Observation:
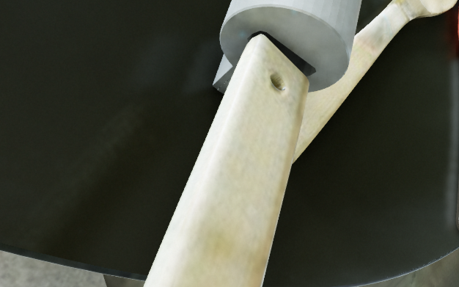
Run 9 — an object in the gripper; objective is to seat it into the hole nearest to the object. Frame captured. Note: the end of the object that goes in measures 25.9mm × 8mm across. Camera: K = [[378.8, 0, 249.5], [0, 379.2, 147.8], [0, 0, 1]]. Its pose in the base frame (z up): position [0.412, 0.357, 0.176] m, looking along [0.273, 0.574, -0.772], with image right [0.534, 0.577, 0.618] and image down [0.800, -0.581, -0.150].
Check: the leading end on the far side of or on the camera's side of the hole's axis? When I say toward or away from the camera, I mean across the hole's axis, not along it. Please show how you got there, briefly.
Leading end at [280, 60], hole at [282, 55]
Gap along the axis ≈ 4.9 mm
Pushed straight in, it lands at [283, 48]
Its miss has a component of 7.1 px towards the camera
Scale that way ≈ 1.76 px/mm
Offset = 7.1 / 1.76 = 4.0 mm
=> Camera's side

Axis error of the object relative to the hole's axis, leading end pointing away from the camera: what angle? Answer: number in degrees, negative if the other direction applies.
18

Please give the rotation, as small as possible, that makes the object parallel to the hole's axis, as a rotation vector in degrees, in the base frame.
[12, 6, 12]

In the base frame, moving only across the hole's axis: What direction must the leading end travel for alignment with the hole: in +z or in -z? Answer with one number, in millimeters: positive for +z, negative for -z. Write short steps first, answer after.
Move right ≈ 0.2 mm, along [0.73, 0.39, 0.56]
Move away from the camera ≈ 4.0 mm, along [0.50, 0.26, -0.83]
z: 0.2 × 0.56 + 4.0 × -0.83 = -3.2 mm
=> -3.2

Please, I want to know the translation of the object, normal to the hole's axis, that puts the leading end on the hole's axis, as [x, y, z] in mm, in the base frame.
[2.2, 1.1, -3.2]

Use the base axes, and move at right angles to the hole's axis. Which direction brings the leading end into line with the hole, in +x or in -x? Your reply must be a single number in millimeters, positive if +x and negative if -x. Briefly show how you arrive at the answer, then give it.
Move right ≈ 0.2 mm, along [0.73, 0.39, 0.56]
Move away from the camera ≈ 4.0 mm, along [0.50, 0.26, -0.83]
x: 0.2 × 0.73 + 4.0 × 0.5 = 2.1 mm
=> 2.1

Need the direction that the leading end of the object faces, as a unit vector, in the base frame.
[-0.26, 0.94, -0.23]

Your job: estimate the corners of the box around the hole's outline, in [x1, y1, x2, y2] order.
[244, 27, 319, 79]

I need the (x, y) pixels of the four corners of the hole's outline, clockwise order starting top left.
[244, 39], [260, 27], [319, 71], [300, 79]

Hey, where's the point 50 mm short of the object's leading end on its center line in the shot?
[241, 169]

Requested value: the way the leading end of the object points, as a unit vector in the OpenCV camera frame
[0.25, -0.72, 0.65]

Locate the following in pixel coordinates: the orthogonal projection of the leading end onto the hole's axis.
[278, 66]

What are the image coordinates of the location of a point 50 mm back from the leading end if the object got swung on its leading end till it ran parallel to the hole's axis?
[241, 195]
